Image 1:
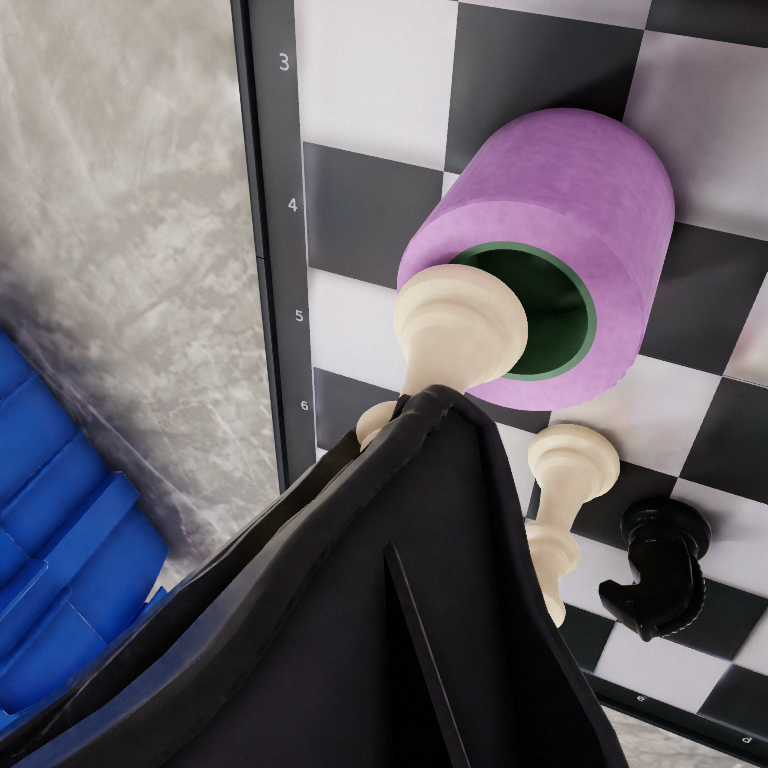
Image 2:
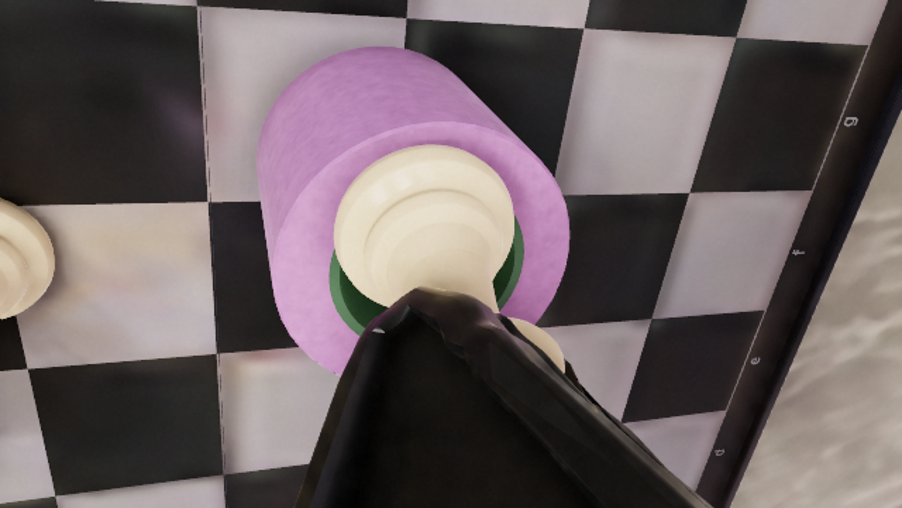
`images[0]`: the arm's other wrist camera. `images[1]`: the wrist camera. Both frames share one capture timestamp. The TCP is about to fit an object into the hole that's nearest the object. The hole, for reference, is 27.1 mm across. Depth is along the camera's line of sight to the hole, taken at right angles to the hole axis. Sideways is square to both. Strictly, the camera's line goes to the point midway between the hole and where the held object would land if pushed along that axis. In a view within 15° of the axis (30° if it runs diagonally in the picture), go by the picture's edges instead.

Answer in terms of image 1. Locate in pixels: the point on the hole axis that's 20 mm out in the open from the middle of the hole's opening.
x=479, y=382
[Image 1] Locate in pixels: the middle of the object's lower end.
x=462, y=318
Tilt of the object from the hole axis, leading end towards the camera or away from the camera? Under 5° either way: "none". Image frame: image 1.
none
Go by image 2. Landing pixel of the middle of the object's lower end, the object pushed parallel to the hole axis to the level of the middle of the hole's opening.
x=419, y=217
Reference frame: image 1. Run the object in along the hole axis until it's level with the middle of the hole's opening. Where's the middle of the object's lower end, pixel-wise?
x=465, y=313
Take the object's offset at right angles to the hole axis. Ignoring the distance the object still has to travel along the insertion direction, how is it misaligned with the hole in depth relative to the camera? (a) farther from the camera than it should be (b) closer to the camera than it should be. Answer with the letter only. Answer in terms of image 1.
a
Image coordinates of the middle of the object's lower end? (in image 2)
x=422, y=223
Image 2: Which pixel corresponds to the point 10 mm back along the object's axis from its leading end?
x=438, y=263
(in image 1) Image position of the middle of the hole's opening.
x=512, y=315
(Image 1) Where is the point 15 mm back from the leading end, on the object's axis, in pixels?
x=439, y=371
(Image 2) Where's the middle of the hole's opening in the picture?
x=429, y=270
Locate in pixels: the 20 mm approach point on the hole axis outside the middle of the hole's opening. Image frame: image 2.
x=470, y=350
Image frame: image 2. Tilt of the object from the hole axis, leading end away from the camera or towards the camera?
towards
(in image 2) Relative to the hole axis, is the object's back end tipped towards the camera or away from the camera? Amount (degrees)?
away, 2°
